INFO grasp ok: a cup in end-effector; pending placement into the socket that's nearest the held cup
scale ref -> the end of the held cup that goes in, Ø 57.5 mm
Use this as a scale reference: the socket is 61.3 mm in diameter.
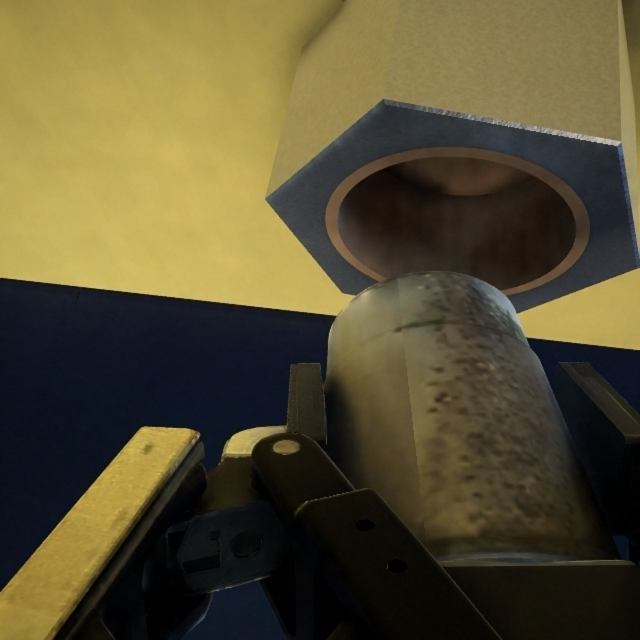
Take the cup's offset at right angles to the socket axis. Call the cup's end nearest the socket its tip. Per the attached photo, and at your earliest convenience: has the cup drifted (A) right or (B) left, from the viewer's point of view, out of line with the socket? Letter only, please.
B
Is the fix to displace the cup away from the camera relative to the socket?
No
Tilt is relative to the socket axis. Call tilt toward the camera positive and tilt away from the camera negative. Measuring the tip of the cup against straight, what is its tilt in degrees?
-12°
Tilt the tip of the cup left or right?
Right
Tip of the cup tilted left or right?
Left
